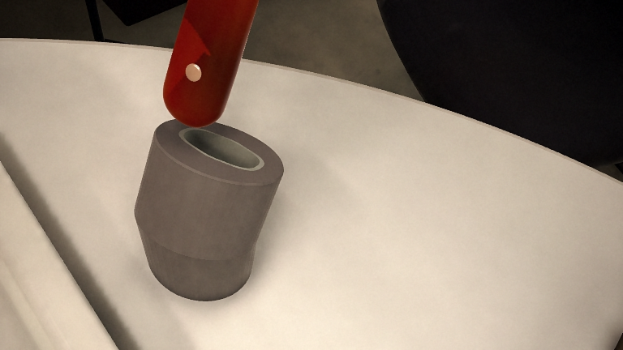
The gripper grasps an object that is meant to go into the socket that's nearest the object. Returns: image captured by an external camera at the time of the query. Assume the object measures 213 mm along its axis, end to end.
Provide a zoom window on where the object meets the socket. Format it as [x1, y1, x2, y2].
[10, 0, 310, 300]
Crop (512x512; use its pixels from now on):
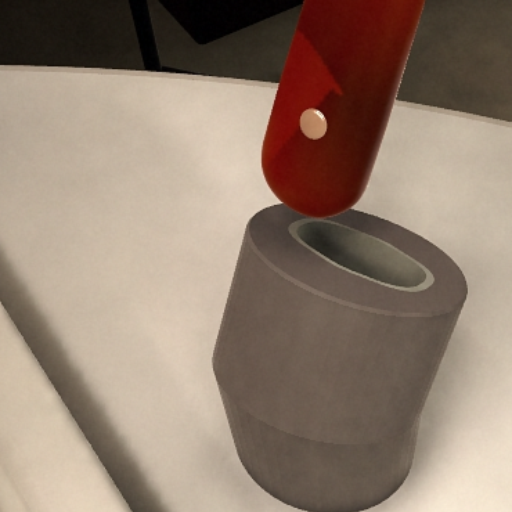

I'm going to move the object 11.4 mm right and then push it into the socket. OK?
Yes. It's already straight, so go ahead.

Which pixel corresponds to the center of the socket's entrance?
[362, 253]

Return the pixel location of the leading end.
[301, 211]

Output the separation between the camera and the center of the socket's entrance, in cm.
14.7 cm

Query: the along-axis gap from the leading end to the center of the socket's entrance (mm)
4.3 mm

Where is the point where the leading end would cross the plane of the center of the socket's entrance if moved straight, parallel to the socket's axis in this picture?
[294, 234]

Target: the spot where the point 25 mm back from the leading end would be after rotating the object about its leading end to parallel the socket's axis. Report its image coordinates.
[343, 64]

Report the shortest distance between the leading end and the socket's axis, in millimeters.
11.4 mm

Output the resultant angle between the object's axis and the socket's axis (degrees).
0.8 deg
